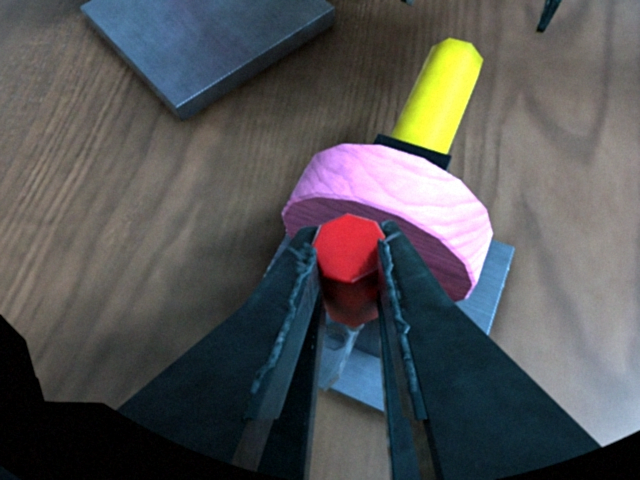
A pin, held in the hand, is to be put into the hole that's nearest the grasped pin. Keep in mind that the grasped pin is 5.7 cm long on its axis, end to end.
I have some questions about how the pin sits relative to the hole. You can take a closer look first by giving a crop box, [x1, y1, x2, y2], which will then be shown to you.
[300, 280, 400, 380]
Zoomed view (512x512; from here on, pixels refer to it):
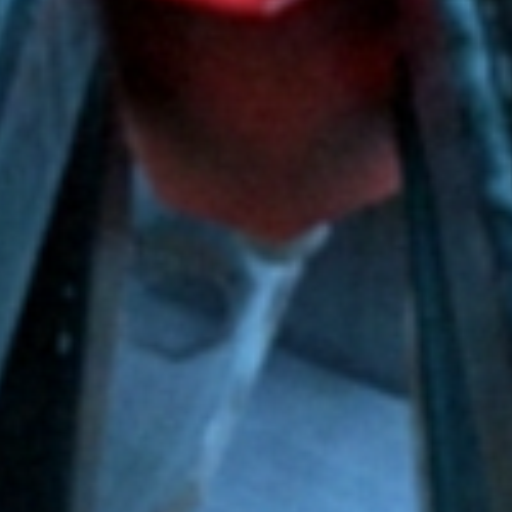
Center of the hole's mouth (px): (176, 284)

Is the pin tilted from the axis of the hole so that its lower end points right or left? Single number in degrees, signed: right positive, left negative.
1
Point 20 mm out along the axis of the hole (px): (163, 183)
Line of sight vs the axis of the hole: 16°
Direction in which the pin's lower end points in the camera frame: [0.08, 0.45, 0.89]
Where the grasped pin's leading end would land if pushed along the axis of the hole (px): (280, 277)
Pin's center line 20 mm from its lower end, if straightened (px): (281, 135)
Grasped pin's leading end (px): (280, 246)
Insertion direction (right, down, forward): [0.06, 0.45, 0.89]
